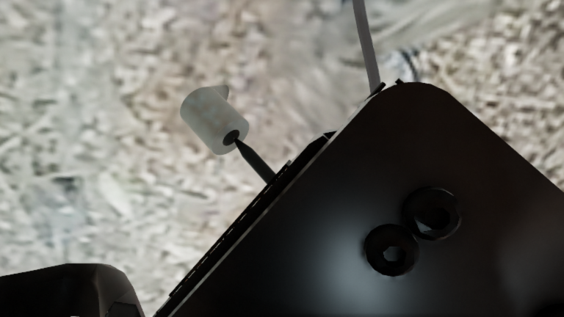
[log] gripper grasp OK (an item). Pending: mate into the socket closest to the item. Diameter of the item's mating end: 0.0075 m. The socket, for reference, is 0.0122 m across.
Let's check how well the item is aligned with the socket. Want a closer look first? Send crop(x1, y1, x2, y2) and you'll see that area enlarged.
crop(190, 90, 290, 190)
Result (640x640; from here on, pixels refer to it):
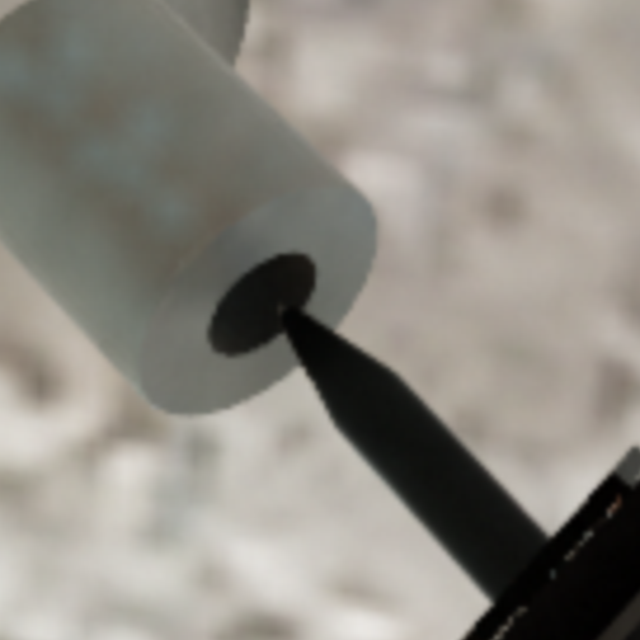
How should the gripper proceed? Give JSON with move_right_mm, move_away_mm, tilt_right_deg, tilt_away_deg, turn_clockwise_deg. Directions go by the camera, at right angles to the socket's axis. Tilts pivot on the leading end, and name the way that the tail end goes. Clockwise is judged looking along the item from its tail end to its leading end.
{"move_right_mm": -1.0, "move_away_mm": -1.2, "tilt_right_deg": 2, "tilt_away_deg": 3, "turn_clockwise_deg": 0}
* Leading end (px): (278, 304)
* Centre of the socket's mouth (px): (263, 305)
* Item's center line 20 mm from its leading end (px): (408, 447)
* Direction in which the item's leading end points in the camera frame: [-0.64, -0.66, 0.39]
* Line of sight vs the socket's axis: 60 degrees
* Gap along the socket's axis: 0 mm
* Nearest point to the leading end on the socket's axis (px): (265, 307)
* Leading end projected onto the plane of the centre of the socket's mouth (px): (276, 302)
